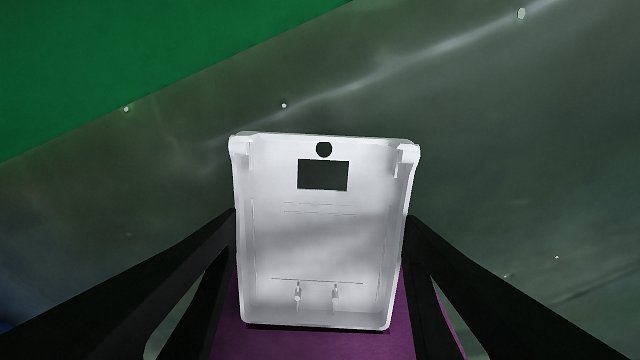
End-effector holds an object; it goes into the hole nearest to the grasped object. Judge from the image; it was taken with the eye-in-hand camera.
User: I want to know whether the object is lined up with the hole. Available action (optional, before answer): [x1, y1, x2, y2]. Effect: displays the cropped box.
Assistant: [170, 30, 500, 360]
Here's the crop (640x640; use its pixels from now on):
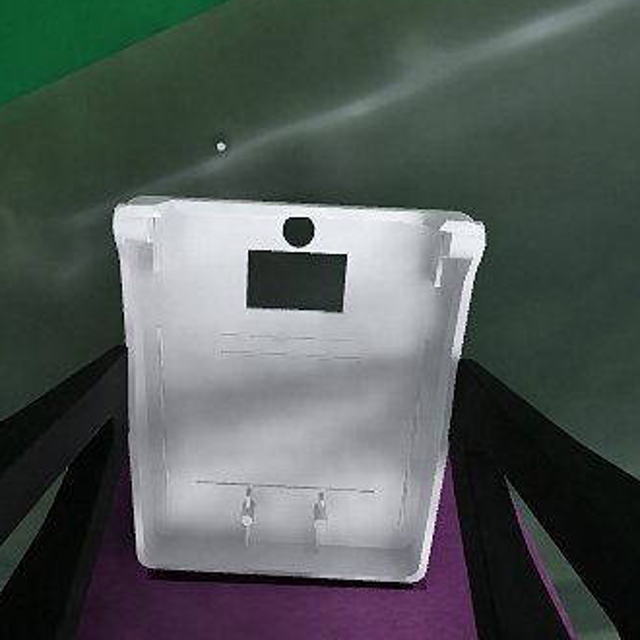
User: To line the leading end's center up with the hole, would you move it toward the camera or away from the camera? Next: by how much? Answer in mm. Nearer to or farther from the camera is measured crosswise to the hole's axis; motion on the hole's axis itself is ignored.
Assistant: toward, 0.8 mm
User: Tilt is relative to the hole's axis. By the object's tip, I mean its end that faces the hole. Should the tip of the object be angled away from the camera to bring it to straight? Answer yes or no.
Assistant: yes
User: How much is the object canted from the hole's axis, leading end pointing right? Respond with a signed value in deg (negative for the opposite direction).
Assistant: 0
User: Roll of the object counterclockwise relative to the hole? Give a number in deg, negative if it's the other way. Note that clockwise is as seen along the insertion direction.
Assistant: -1
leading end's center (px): x=281, y=560
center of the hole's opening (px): x=282, y=565
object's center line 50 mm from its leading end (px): x=290, y=381
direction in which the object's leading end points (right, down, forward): [-0.04, 0.93, 0.37]
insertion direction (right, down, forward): [-0.05, 0.90, 0.43]
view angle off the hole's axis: 38 deg
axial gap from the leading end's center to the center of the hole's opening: 0.9 mm
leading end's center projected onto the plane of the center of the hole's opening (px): x=281, y=563
